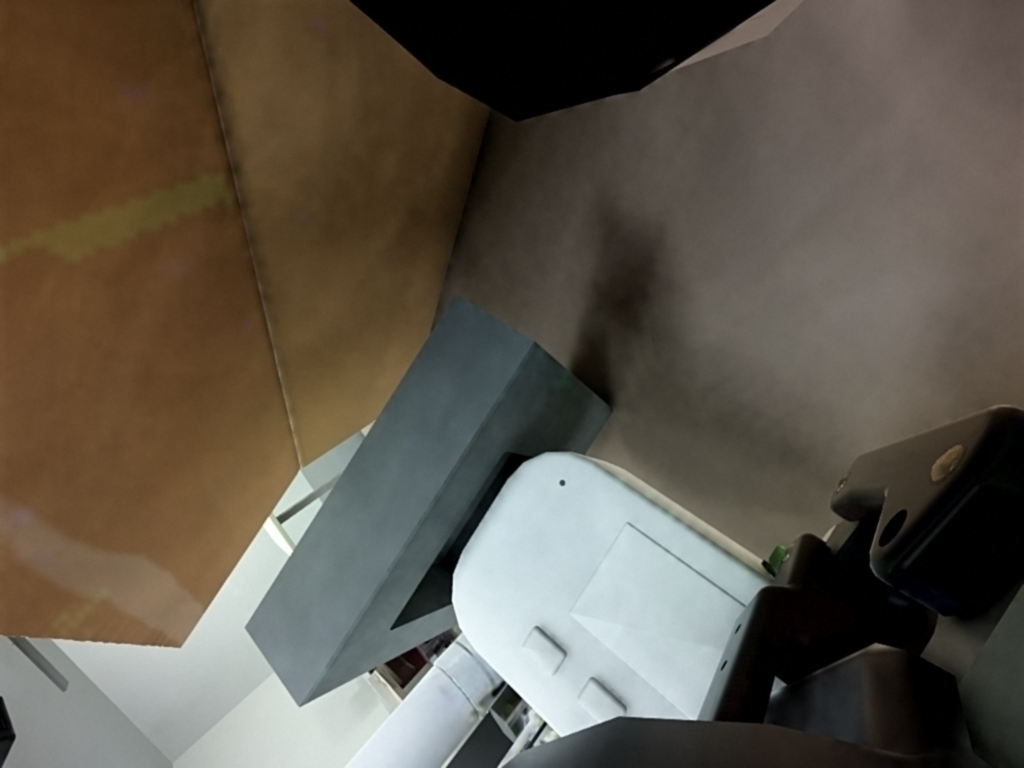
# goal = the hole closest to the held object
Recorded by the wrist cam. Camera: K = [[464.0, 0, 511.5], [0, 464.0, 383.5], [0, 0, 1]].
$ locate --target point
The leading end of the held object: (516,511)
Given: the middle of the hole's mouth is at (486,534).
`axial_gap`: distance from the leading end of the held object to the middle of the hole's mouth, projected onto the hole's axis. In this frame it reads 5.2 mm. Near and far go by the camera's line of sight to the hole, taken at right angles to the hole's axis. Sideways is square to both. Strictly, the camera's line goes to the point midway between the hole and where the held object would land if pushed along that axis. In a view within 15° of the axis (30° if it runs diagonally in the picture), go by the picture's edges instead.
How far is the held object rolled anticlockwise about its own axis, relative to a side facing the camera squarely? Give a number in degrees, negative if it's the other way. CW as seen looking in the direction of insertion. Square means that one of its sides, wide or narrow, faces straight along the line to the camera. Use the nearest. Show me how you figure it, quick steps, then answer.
Across its leading end, its midline runs from (487,558) to (546,464)
Square to the camera, that would run from (482,558) to (550,466)
So it's rolled about 15° anticlockwise
So: 15
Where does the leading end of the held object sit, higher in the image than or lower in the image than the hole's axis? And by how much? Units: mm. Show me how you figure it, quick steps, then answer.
Leading end at (516,511), hole at (486,534)
Gap along the axis ≈ 5.2 mm
Pushed straight in, it lands at (506,503)
Its miss has a component of 36.8 px toward the top of the picture
Scale that way ≈ 2.63 px/mm
Offset = 36.8 / 2.63 = 14.0 mm
So: 14.0 mm higher
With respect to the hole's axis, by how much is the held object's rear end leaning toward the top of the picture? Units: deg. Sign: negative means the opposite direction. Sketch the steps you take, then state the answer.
Leading end at (516,511)
50 mm back along its center line: (629,600)
If it were straight, that would be at (628,602)
The difference has a component of 2.1 px toward the top of the picture
At about 3.02 px/mm, that's 2.1 / 3.02 = 0.7 mm
Its rear end leans asin(0.7 / 50) = 1° that way, so its leading end points toward the bottom of the picture
So: 1
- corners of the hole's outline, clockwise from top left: (504,451), (559,462), (473,594), (387,631)
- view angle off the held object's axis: 74°
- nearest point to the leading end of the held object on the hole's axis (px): (496,543)
